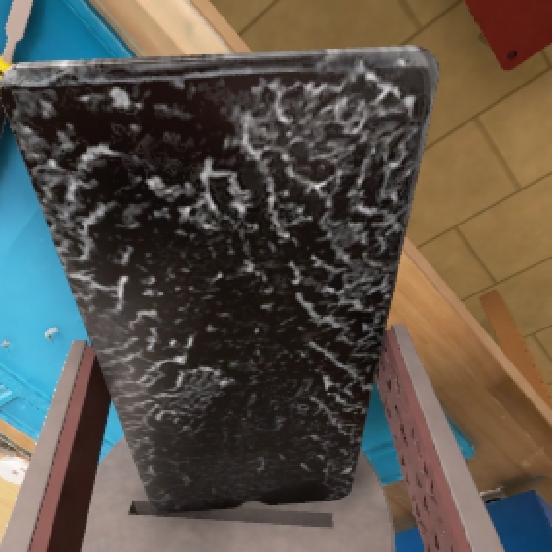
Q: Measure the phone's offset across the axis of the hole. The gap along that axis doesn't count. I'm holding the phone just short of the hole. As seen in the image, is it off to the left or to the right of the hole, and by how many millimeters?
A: To the right, 8.4 mm
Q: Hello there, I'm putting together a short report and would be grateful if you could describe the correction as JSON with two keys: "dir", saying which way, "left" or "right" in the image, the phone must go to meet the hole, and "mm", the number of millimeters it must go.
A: {"dir": "left", "mm": 8.4}
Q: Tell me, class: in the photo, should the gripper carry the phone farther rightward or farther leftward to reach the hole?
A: It should carry it farther leftward.
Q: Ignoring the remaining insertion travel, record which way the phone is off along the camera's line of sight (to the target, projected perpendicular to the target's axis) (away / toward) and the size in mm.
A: Away, 1.9 mm
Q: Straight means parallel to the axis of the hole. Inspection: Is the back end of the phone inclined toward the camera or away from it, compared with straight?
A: The back end is inclined 5° toward the camera.
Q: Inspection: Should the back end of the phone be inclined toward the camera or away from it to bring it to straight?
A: The back end should be inclined 5° away from the camera.
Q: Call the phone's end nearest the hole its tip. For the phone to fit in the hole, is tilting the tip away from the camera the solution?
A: No
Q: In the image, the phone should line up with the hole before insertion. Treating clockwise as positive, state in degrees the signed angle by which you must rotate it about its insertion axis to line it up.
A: +8°
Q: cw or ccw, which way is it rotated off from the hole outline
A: ccw
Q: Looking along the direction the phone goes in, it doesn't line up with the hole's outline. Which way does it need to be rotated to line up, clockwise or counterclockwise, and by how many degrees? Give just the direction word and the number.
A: clockwise 8
